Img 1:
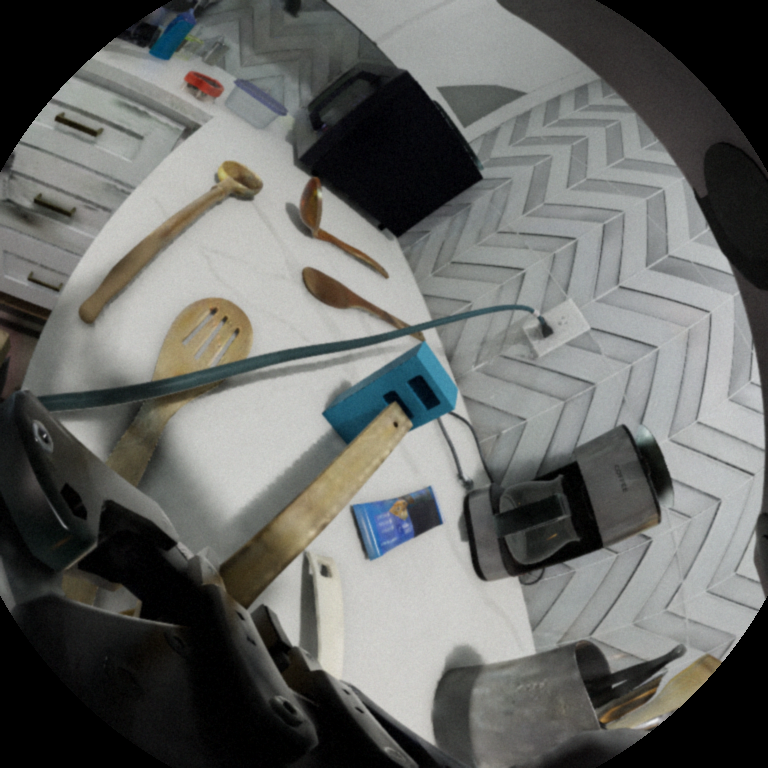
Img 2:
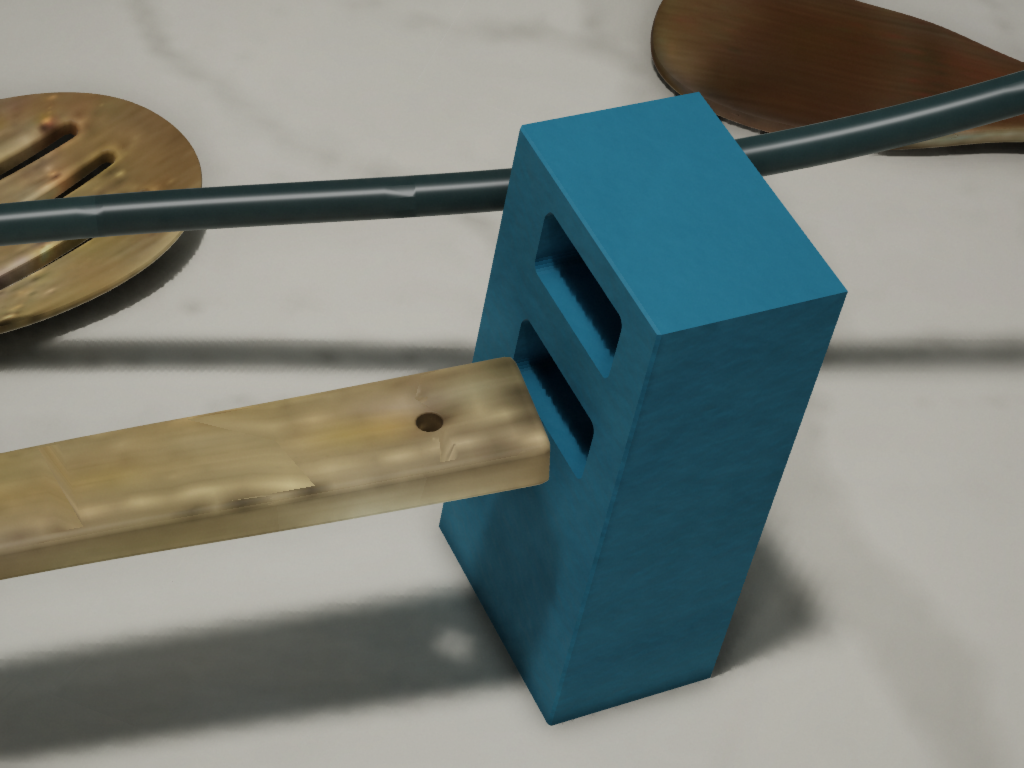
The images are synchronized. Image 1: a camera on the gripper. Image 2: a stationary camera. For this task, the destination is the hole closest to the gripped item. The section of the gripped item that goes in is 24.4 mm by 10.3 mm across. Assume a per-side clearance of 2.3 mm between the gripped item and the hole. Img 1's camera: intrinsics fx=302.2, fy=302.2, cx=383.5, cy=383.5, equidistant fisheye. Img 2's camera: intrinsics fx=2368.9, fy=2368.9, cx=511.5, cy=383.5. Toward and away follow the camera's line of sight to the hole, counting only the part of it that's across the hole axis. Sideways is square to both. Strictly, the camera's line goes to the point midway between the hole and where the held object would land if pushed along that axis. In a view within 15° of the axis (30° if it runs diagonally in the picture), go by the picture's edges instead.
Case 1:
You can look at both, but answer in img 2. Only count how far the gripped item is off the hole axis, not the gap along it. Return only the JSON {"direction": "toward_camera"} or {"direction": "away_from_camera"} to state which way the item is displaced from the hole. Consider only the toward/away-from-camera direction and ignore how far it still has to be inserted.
{"direction": "toward_camera"}
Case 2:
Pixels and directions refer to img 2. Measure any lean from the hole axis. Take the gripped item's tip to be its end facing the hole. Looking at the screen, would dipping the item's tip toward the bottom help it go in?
No
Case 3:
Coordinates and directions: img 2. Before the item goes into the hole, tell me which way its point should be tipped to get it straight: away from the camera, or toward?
Away
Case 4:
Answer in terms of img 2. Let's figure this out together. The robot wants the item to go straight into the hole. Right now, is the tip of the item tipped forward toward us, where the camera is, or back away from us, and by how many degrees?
Forward toward us, 11 degrees.
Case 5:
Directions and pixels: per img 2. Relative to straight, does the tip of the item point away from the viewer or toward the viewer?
toward
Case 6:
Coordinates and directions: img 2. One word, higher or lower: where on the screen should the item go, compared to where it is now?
higher
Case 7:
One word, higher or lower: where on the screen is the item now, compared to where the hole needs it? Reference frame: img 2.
lower
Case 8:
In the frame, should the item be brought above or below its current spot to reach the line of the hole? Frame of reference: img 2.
Above
